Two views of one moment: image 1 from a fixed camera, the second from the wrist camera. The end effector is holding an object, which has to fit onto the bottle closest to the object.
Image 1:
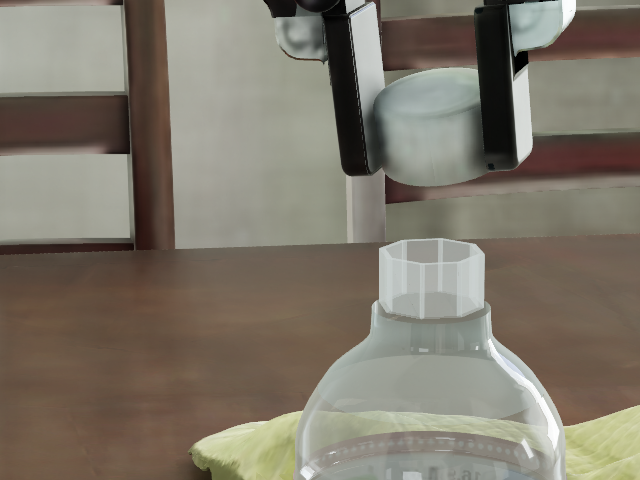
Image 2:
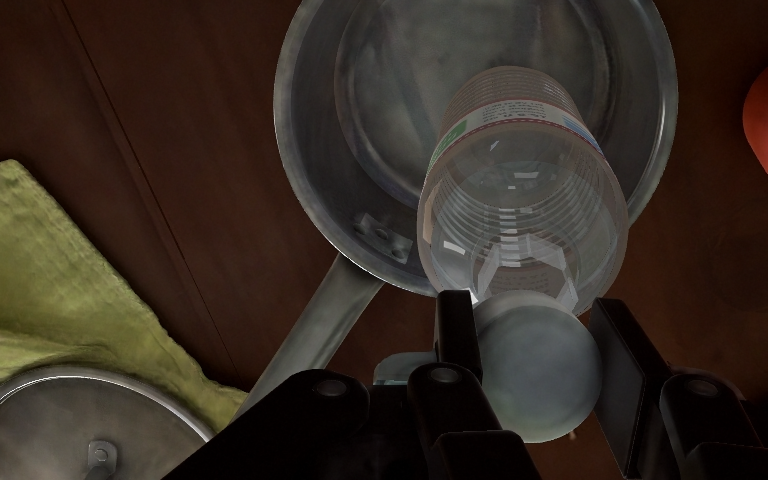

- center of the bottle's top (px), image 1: [431, 251]
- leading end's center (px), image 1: [446, 157]
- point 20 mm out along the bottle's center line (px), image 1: [432, 166]
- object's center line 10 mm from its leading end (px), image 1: [440, 118]
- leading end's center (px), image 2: [519, 354]
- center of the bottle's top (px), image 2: [527, 297]
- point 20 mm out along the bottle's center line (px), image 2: [531, 334]
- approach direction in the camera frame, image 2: [0.13, -0.35, 0.93]
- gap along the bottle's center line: 21 mm
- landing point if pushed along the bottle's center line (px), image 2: [516, 313]
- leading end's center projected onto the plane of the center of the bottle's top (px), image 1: [445, 246]
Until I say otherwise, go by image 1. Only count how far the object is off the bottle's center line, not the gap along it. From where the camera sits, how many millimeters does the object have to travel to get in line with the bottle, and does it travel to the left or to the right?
3 mm, to the left
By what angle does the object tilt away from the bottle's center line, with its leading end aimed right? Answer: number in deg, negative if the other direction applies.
8.9
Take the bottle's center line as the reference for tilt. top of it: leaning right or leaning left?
left
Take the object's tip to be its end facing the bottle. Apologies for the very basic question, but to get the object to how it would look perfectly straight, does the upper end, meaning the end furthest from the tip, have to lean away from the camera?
Yes
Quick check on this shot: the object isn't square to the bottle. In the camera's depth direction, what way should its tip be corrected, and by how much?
Toward the camera, 12.3°
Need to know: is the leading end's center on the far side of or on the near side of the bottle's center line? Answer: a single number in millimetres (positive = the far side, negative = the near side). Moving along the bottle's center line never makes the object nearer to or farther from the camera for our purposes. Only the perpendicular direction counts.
4
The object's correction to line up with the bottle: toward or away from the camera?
Toward
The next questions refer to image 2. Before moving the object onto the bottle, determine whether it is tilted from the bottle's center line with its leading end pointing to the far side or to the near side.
far side
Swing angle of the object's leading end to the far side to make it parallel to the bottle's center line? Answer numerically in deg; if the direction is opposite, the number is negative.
-12.7
